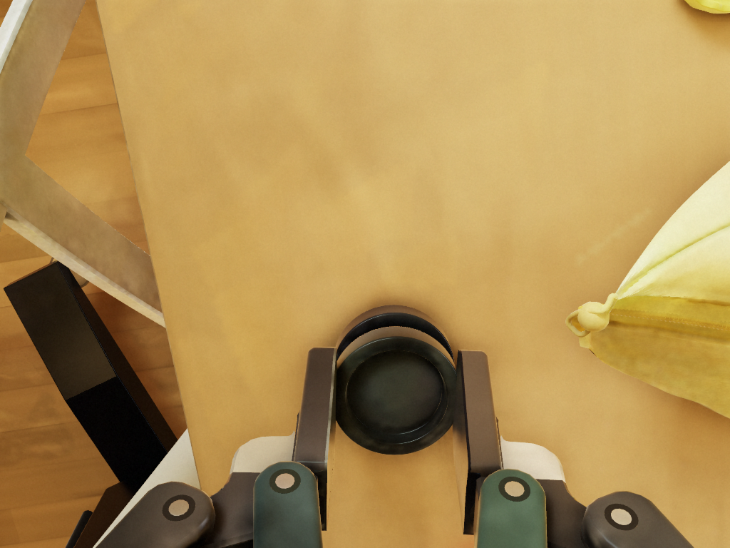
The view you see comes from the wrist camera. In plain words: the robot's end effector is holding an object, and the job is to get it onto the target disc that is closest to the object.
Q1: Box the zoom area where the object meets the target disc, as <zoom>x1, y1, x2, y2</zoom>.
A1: <zoom>270, 270, 480, 480</zoom>
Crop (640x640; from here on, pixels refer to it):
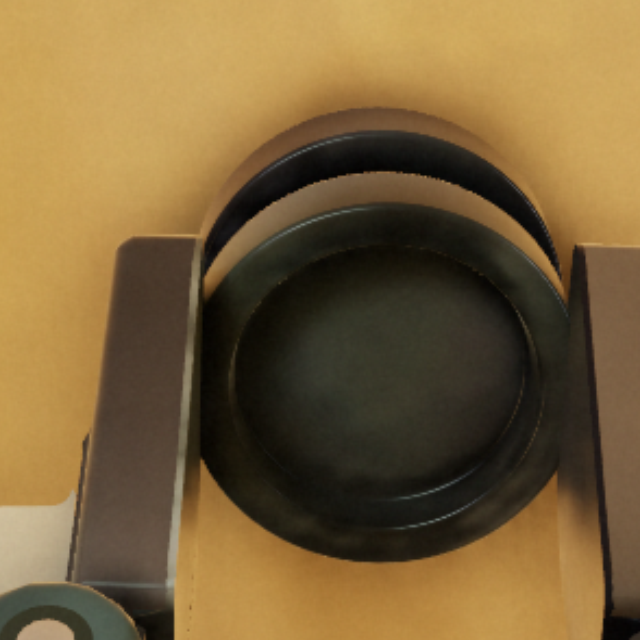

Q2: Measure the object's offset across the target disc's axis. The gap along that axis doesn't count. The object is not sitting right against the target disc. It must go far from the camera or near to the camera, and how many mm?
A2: Near to the camera, by 1 mm.

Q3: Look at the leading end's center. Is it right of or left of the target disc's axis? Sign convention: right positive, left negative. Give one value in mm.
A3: 0

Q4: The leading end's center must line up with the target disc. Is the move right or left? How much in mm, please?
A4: 0 mm

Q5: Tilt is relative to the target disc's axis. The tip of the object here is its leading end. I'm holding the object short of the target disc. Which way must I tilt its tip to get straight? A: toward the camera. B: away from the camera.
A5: B

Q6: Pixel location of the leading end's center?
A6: (379, 349)

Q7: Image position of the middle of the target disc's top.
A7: (378, 309)

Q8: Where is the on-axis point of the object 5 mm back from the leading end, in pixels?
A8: (382, 376)

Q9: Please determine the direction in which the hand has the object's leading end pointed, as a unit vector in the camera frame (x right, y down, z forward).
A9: [-0.01, -0.30, 0.95]

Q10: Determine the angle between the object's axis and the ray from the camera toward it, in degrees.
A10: 26°

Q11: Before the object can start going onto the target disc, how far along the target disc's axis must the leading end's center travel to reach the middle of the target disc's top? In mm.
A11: 6 mm

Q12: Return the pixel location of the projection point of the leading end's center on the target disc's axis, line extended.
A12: (383, 339)

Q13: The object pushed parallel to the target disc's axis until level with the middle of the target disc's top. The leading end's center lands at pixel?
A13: (374, 318)

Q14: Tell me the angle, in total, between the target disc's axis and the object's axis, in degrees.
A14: 2°
